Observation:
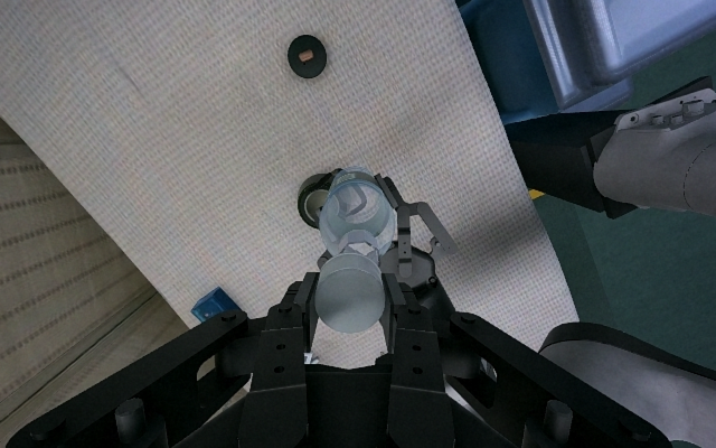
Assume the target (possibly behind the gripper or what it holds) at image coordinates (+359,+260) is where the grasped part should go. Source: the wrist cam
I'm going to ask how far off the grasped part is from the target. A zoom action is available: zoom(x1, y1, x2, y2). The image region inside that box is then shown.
zoom(300, 220, 420, 340)
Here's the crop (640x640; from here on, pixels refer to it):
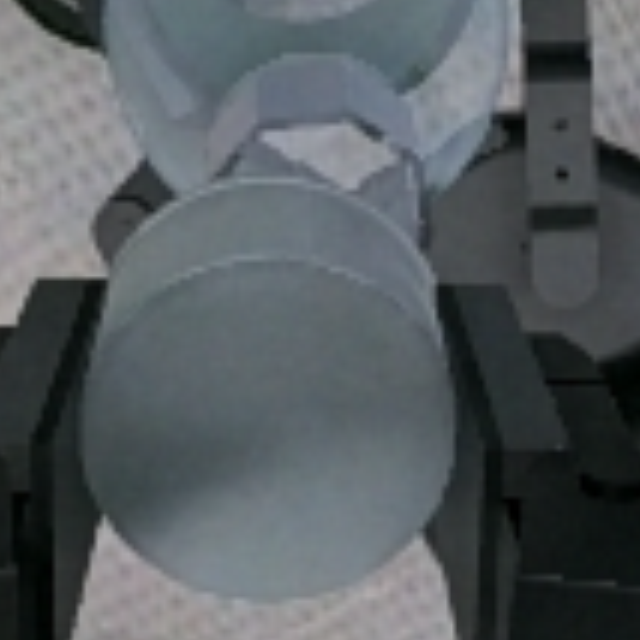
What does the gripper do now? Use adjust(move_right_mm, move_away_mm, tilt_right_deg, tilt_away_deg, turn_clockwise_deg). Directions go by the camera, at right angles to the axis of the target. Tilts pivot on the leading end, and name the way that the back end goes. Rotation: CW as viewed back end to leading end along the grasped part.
adjust(5.4, 0.4, 0, 7, 0)
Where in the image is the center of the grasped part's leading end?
(270, 338)
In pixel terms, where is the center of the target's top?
(319, 217)
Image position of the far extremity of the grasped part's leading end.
(273, 500)
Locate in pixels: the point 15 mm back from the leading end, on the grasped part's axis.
(268, 404)
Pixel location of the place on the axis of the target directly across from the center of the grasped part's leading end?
(325, 341)
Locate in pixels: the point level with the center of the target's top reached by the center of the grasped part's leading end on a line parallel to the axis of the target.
(271, 215)
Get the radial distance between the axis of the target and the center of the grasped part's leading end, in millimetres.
5.4 mm
